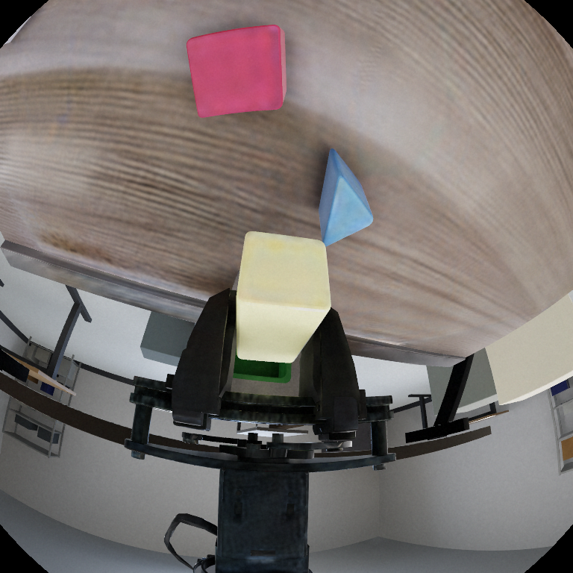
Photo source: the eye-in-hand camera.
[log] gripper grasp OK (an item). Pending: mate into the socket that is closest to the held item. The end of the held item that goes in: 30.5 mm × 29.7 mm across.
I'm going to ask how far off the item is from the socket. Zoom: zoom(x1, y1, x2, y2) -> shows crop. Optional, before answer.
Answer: zoom(110, 200, 350, 440)
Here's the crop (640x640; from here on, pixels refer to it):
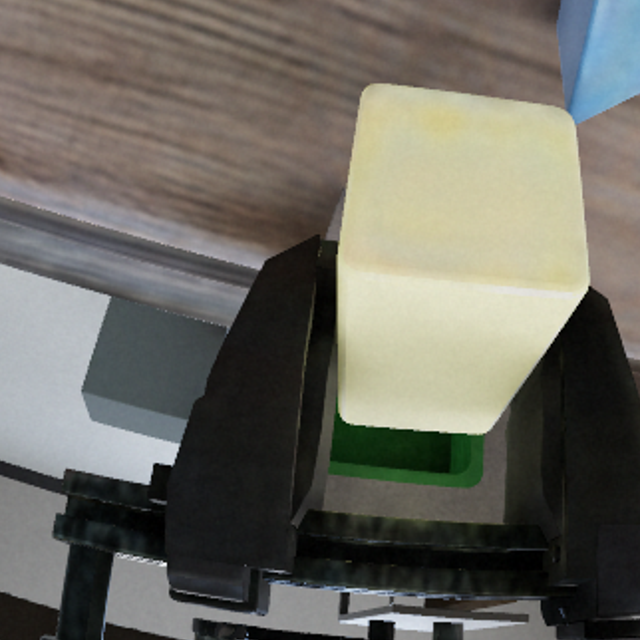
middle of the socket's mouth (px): (398, 396)
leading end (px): (419, 358)
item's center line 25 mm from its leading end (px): (435, 304)
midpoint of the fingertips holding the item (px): (438, 288)
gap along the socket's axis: 21.6 mm
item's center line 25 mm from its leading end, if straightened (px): (437, 294)
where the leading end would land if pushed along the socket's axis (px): (407, 399)

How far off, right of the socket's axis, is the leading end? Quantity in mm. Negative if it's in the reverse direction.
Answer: 2.1

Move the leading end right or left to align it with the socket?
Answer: left

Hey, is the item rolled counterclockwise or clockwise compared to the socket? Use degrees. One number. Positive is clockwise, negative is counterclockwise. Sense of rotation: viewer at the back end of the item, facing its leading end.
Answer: -1

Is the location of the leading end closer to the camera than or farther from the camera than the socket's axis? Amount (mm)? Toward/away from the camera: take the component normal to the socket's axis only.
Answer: 0.1 mm closer

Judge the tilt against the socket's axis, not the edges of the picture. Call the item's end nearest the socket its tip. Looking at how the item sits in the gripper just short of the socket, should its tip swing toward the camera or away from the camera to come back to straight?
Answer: Its tip should swing 4° toward the camera.

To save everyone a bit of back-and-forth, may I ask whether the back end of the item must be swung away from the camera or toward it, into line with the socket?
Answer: Away
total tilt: 4 degrees
